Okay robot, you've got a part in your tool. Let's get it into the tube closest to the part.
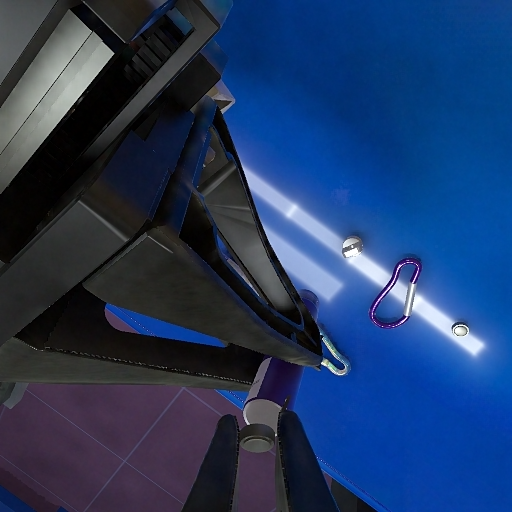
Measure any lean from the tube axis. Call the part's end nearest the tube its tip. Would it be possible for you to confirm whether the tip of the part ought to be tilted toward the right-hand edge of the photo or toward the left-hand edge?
It ought to be tilted toward the right-hand edge.
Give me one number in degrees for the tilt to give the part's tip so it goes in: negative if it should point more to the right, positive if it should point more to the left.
-18°
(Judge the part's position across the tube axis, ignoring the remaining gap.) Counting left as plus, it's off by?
1 mm
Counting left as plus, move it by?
-1 mm
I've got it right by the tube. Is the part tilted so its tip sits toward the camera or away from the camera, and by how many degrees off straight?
Tip toward the camera, 10°
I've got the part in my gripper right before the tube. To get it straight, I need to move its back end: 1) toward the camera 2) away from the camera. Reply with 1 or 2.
1
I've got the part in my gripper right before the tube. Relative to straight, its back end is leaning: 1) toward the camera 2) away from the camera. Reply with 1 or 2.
2
